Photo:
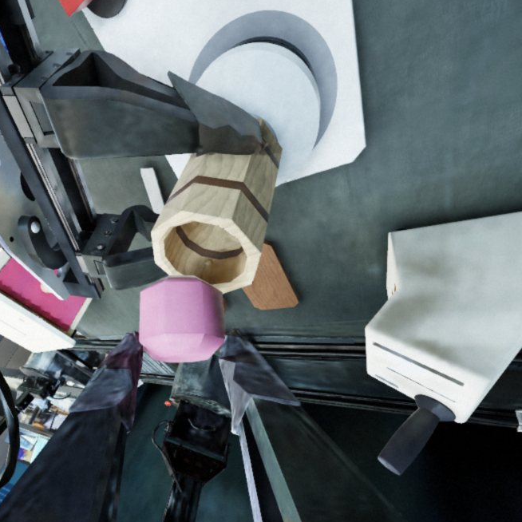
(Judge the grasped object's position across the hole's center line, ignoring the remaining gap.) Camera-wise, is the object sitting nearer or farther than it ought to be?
nearer
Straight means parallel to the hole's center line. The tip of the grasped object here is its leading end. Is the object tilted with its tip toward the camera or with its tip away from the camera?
It's tilted 9.8° with its tip toward the camera.
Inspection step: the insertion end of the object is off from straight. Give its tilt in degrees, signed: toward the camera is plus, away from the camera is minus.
9.8°
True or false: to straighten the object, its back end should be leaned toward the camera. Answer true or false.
true
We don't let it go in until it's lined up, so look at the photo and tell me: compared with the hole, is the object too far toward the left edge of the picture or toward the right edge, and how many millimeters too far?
Toward the left edge, 4.3 mm
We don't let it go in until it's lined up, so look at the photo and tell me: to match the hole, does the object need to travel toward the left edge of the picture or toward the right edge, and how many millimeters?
Toward the right edge, 4.3 mm
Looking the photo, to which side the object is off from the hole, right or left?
Left
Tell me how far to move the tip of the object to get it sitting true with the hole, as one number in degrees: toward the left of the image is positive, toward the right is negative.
-20.3°
